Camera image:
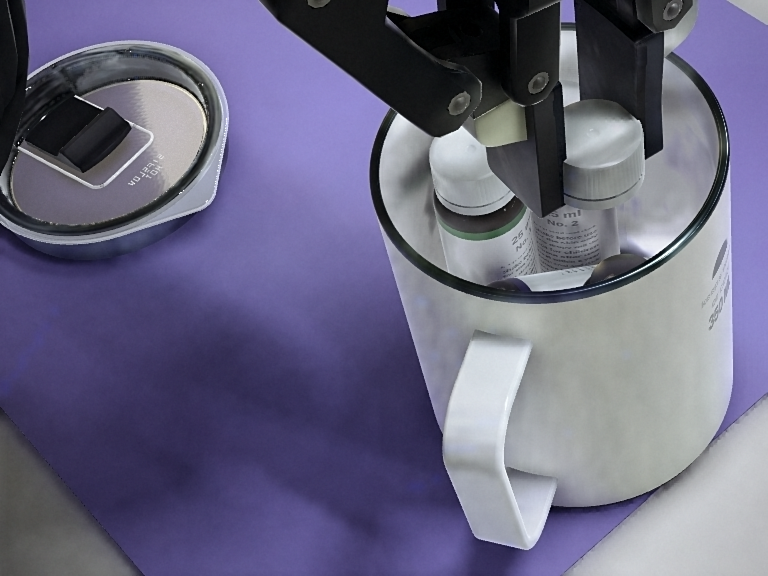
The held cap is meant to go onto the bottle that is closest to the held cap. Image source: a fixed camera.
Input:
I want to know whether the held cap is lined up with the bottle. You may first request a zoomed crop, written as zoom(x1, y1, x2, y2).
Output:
zoom(460, 50, 740, 330)
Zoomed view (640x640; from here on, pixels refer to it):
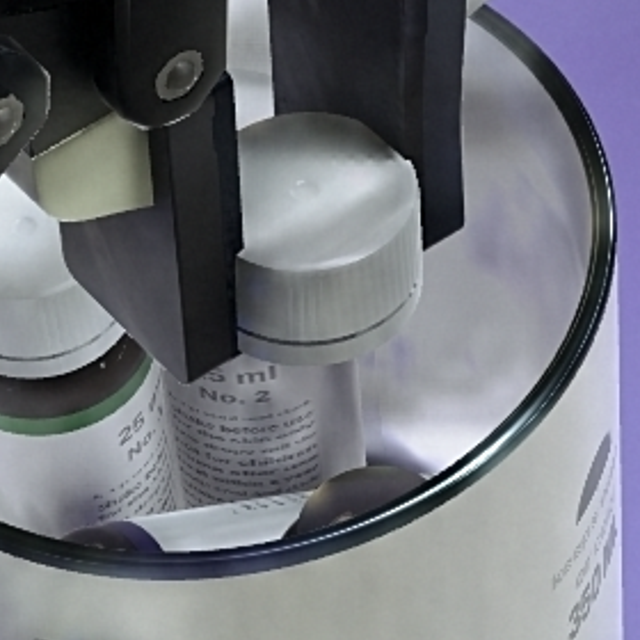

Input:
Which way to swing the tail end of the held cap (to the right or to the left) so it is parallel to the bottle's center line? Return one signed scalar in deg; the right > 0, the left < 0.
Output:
-3.0

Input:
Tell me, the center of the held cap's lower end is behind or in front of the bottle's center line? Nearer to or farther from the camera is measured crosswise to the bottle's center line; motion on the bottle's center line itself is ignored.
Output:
behind

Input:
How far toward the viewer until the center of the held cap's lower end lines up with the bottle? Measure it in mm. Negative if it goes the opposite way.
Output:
6

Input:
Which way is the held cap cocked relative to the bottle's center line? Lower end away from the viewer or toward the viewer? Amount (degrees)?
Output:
2.7 deg toward
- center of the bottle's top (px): (375, 528)
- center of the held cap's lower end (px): (308, 285)
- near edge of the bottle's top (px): (382, 592)
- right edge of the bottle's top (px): (454, 519)
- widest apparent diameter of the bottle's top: 155 px
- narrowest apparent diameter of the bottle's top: 124 px
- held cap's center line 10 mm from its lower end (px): (306, 213)
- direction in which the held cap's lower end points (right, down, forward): [0.12, 0.62, 0.77]
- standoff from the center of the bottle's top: 33 mm
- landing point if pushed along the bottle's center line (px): (332, 486)
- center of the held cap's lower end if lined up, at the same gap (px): (354, 327)
